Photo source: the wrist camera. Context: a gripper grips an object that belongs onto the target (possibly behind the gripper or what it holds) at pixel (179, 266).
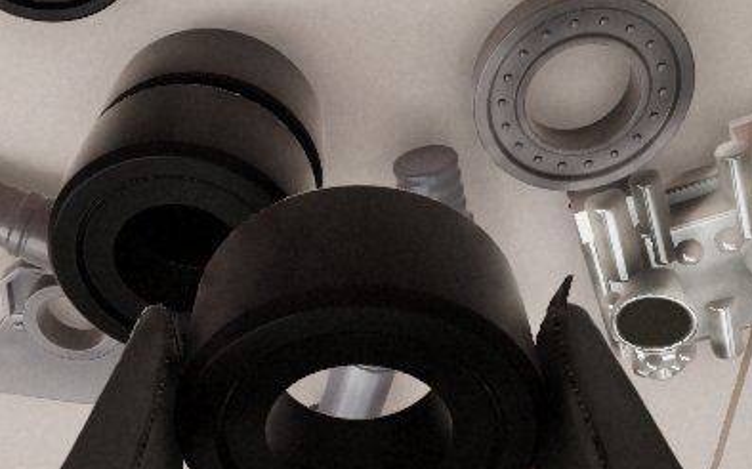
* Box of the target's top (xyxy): [49, 149, 310, 363]
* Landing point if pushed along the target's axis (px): [354, 229]
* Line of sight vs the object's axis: 39.4 deg
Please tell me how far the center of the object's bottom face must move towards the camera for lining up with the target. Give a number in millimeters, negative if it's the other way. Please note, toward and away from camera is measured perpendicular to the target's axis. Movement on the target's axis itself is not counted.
-11
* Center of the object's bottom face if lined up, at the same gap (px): [157, 356]
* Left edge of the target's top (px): [46, 250]
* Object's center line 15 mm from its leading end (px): [358, 394]
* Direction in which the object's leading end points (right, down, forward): [0.04, -0.59, 0.81]
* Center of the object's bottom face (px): [356, 319]
